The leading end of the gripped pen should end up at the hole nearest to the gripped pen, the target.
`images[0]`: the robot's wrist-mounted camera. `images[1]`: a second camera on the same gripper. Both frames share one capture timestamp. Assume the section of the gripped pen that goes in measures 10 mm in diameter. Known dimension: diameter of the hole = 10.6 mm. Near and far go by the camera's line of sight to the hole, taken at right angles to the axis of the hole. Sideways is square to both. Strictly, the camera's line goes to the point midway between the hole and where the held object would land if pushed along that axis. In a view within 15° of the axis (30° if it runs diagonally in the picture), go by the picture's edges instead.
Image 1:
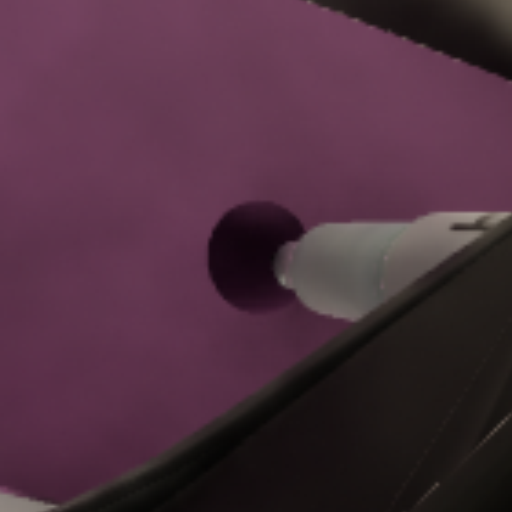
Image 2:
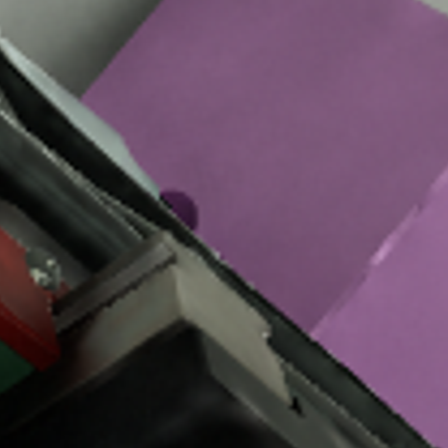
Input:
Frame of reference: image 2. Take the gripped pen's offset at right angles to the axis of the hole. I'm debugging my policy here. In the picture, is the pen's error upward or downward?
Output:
Upward

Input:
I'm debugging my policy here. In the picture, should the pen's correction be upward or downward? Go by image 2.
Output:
Downward

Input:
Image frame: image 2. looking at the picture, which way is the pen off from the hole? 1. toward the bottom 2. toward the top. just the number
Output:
2
